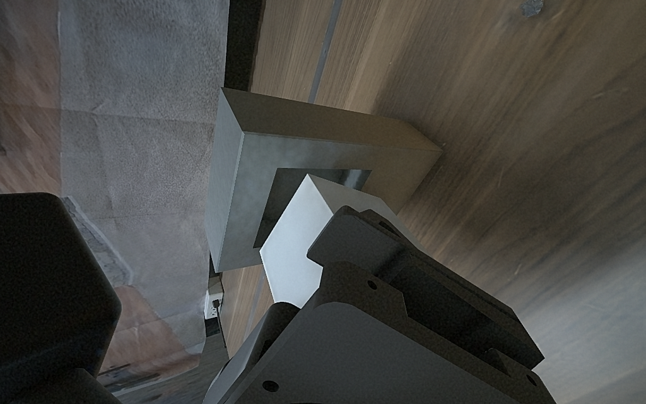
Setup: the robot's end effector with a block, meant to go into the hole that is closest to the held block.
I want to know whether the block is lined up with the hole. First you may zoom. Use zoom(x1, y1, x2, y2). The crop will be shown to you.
zoom(180, 70, 440, 330)
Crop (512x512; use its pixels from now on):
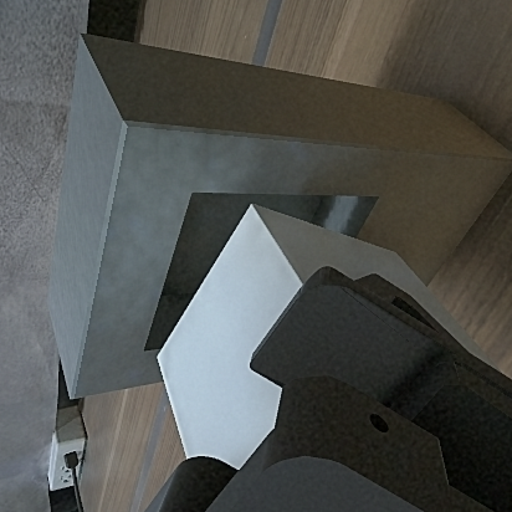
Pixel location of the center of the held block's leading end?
(281, 302)
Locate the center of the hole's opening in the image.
(261, 274)
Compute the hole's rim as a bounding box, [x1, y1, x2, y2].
[143, 192, 379, 351]
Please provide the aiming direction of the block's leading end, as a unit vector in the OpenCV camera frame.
[-0.38, -0.62, 0.69]
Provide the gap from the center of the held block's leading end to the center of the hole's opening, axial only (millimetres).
11
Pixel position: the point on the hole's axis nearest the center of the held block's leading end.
(274, 295)
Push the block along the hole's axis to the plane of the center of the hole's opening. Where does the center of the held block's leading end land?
(268, 280)
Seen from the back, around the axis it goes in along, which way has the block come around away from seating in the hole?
Clockwise
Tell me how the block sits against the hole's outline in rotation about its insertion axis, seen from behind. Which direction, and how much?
Clockwise, 14.3 degrees
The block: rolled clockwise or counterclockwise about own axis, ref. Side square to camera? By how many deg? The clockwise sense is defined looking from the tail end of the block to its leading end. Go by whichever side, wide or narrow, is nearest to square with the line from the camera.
35.9° counterclockwise
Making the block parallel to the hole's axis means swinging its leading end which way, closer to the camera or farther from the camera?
closer
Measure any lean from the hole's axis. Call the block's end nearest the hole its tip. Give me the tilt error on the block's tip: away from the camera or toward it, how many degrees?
Away from the camera, 7.3°
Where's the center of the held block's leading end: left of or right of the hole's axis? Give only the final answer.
right
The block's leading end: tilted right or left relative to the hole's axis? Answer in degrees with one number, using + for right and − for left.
+1.0
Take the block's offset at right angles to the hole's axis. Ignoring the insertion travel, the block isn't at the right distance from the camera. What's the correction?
Bring it closer to the camera.
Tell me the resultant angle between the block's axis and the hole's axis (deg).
7.4
